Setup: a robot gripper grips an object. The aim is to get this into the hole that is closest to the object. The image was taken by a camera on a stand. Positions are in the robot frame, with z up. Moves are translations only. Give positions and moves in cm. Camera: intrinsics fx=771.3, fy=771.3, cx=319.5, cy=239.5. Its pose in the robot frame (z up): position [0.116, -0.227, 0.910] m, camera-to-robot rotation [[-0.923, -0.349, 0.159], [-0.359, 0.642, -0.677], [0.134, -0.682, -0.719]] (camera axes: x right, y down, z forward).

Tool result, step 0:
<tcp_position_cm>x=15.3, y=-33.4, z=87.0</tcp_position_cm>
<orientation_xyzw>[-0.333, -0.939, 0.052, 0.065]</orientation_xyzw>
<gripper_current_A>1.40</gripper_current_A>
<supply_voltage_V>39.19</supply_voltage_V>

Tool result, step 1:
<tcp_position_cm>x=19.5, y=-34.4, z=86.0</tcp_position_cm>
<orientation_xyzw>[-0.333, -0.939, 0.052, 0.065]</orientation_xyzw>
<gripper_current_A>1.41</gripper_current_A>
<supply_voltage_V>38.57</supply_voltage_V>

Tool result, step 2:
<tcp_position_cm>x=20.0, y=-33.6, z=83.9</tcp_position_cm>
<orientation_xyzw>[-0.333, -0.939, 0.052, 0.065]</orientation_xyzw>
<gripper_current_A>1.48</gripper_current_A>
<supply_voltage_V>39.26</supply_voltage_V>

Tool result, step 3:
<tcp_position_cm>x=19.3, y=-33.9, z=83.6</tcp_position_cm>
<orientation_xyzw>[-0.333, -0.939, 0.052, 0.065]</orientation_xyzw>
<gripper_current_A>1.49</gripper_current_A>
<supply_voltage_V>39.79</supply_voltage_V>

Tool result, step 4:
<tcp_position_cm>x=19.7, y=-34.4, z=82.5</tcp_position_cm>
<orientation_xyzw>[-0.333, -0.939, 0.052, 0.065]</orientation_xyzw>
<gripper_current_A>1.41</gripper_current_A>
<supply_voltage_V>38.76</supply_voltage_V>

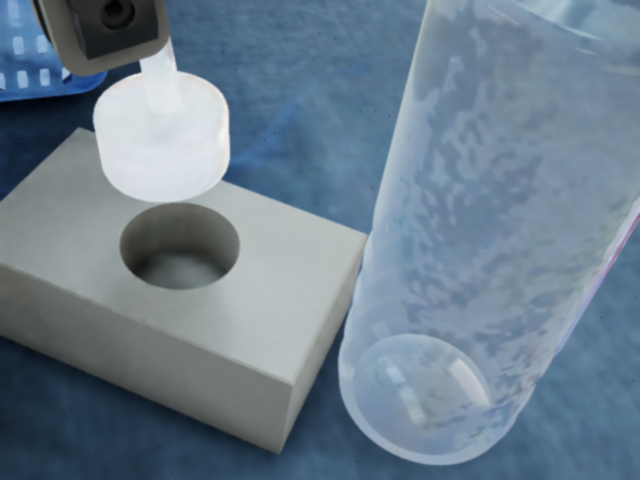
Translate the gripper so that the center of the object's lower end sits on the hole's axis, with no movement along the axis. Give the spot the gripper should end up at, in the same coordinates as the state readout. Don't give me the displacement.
x=19.3, y=-34.5, z=82.5
